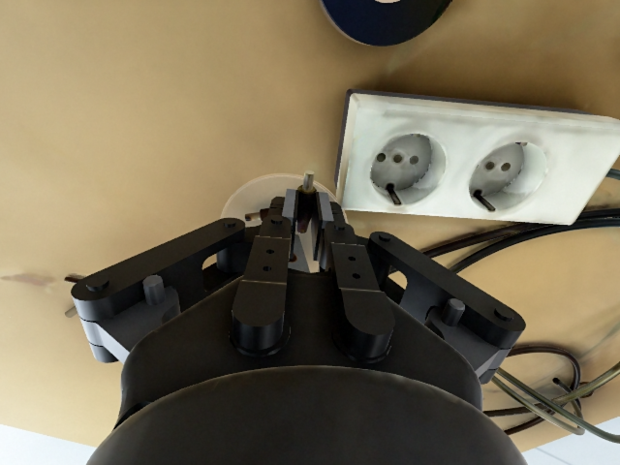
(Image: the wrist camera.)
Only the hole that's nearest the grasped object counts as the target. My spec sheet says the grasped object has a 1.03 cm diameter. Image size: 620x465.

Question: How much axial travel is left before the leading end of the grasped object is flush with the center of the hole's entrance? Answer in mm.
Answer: 26.1 mm
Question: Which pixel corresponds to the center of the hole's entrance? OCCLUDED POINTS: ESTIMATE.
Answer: (288, 256)
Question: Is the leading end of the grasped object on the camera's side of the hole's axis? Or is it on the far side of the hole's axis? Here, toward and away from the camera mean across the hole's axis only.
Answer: camera's side
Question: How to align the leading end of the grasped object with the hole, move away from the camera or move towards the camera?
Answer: away
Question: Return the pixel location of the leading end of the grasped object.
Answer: (301, 230)
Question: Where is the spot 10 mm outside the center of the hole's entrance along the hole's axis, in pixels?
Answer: (294, 244)
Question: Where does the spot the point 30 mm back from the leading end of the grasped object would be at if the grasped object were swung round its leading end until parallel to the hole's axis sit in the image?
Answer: (321, 188)
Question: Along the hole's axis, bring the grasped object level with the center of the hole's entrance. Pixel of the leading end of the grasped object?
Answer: (287, 262)
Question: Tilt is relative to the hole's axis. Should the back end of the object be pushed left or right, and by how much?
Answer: Right, 14.0°
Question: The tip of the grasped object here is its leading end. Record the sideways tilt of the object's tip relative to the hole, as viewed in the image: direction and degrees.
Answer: Right, 14.0°
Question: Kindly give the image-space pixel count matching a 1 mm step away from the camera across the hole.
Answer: 0.9
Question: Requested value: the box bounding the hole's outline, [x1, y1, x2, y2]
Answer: [280, 250, 296, 262]
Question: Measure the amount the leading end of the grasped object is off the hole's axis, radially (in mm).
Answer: 7.0 mm
